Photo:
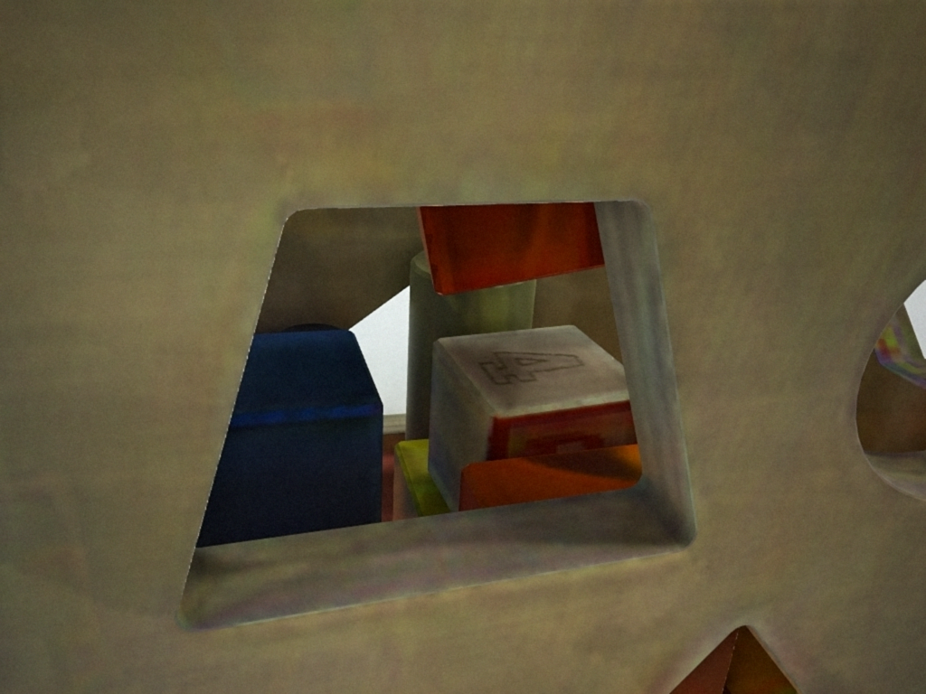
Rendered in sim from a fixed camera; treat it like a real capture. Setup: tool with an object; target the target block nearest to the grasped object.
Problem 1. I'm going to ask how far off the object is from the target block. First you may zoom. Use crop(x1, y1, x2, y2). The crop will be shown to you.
crop(380, 160, 680, 460)
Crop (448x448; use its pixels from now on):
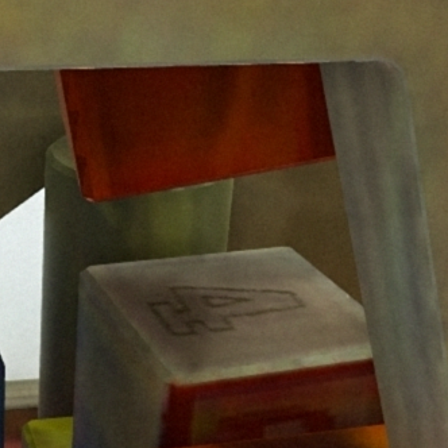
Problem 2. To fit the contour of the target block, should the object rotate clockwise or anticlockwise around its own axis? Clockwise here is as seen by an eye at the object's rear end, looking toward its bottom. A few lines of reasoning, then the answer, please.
Across its bottom, its midline runs from [71, 157] to [333, 109]
Matched to the target block, that would run from [77, 167] to [321, 101]
So it's rolled about 13° clockwise
Answer: Anticlockwise
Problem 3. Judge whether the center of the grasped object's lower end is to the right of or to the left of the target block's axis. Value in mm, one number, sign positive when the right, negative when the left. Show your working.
Bottom at [203, 133], target block at [193, 308]
Gap along the axis ≈ 19.7 mm
Pushed straight on, it lands at [188, 297]
Its miss has a component of 5.8 px to the left
Scale that way ≈ 8.74 px/mm
Offset = 5.8 / 8.74 = 0.7 mm
Answer: -0.7
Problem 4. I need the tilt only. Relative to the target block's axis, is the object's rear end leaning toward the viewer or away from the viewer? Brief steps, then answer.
If it were straight, the object would be seen about 73° from end-on
It's seen about 70° from end-on
Its rear end leans 73 - 70 = 3° toward the viewer, so its bottom points away from the viewer
Answer: Toward
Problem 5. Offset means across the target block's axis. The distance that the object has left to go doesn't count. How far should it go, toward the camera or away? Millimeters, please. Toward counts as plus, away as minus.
+2.8 mm
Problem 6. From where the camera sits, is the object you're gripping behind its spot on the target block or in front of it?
Behind
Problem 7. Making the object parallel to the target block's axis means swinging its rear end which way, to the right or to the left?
Right
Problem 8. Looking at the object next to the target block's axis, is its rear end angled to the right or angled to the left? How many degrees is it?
11° left
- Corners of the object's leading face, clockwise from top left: [61, 115], [298, 73], [374, 155], [83, 208]
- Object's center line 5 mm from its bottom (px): [197, 89]
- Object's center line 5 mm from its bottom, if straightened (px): [206, 88]
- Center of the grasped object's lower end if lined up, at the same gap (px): [208, 141]
